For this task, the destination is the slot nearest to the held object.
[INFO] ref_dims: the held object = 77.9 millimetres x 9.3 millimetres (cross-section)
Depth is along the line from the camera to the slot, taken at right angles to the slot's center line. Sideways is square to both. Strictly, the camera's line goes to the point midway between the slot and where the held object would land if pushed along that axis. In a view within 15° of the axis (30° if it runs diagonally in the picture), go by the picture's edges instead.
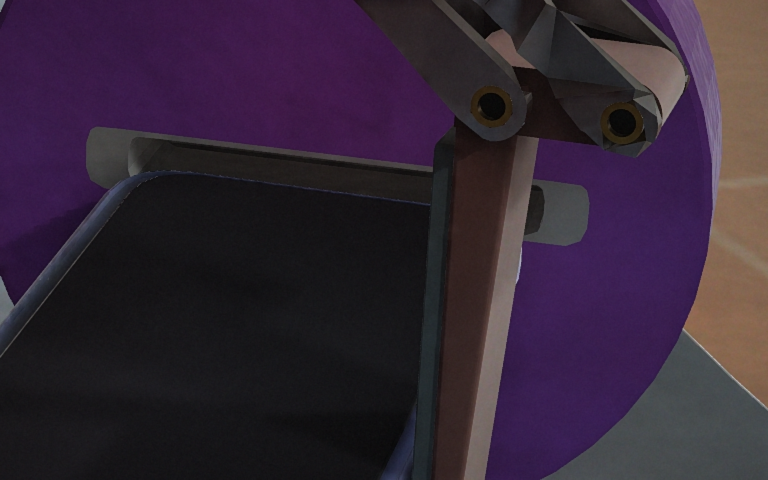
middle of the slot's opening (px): (333, 186)
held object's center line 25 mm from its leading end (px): (287, 270)
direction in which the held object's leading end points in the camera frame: [0.26, -0.46, 0.85]
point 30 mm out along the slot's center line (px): (299, 242)
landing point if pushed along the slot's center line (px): (333, 197)
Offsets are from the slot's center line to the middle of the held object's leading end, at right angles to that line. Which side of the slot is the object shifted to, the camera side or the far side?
The far side, 2 mm.
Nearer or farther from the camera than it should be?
farther
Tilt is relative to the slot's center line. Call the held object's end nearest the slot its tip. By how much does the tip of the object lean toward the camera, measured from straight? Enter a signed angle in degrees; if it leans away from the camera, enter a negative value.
8.7°
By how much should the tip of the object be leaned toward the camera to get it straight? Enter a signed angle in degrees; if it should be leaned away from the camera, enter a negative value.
-8.7°
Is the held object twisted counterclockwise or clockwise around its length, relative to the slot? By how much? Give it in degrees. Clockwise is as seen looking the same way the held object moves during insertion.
1.4° counterclockwise
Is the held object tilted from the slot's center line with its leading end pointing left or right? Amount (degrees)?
0.9° right
